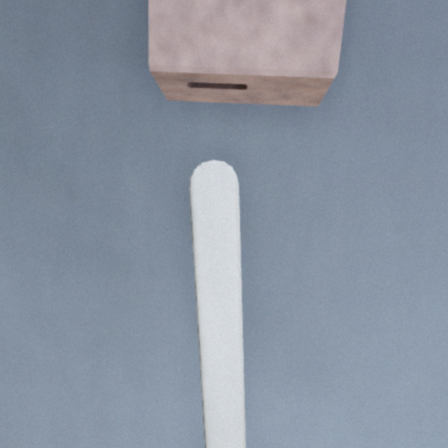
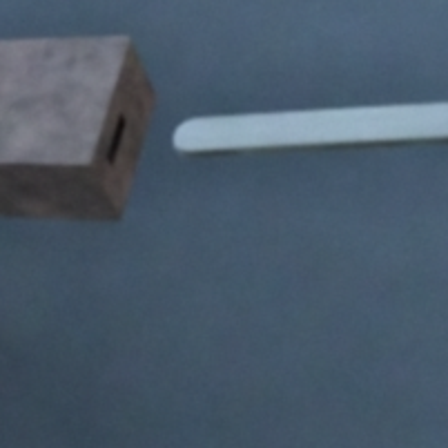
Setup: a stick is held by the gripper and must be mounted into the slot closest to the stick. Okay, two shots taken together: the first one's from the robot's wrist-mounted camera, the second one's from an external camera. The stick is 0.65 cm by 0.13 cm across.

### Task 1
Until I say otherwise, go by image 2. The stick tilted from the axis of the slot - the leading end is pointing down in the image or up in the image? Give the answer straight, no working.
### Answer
Down

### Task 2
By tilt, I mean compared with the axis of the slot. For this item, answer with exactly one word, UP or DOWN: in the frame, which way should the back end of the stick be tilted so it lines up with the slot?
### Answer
DOWN

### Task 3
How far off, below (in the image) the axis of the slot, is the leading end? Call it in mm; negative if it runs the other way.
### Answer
0

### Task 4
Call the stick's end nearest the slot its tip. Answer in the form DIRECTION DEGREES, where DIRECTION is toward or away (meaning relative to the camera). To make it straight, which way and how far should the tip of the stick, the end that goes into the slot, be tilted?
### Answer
away 4

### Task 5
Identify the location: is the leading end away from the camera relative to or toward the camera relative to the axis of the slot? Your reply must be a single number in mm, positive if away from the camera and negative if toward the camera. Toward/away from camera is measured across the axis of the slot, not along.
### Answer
0

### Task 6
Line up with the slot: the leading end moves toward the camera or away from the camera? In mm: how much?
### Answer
0 mm

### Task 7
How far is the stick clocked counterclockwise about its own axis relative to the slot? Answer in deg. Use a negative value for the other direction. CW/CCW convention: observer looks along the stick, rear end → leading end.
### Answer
-11
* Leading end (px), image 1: [212, 160]
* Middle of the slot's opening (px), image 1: [216, 85]
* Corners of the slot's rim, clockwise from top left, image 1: [185, 82], [247, 84], [247, 89], [187, 87]
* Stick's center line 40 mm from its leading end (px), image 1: [225, 442]
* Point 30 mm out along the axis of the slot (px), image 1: [206, 329]
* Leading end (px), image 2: [174, 138]
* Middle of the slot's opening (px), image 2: [116, 139]
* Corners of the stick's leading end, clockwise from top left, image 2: [177, 120], [179, 128], [171, 157], [169, 149]
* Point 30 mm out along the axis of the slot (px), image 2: [344, 142]
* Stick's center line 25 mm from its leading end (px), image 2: [371, 127]
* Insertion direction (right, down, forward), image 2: [-0.95, -0.03, 0.32]
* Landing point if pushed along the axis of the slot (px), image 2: [115, 138]
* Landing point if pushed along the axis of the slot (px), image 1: [215, 84]

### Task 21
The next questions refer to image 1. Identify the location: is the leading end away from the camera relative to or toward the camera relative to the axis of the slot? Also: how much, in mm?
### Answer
0 mm
